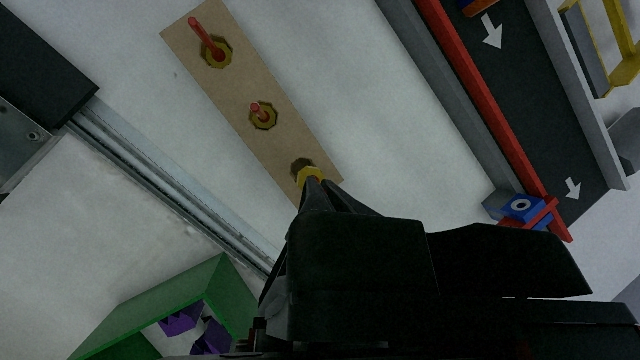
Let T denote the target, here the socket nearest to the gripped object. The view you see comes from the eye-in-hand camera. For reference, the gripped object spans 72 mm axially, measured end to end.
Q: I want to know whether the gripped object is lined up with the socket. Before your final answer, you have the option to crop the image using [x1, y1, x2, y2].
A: [250, 120, 350, 220]
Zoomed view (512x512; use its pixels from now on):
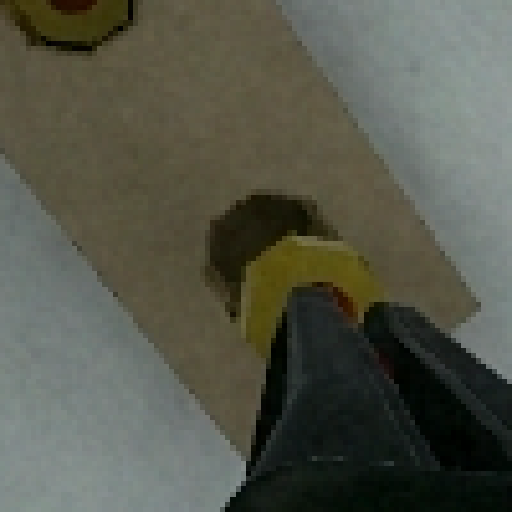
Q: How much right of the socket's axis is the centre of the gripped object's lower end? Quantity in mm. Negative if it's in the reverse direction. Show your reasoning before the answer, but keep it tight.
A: Leading end at (290, 282), socket at (272, 259)
Gap along the axis ≈ 17.6 mm
Pushed straight in, it lands at (280, 266)
Its miss has a component of 7.3 px right
Scale that way ≈ 5.23 px/mm
Offset = 7.3 / 5.23 = 1.4 mm
Answer: 1.4
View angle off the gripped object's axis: 13°
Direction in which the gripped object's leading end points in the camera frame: [-0.20, -0.20, 0.96]
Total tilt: 1°
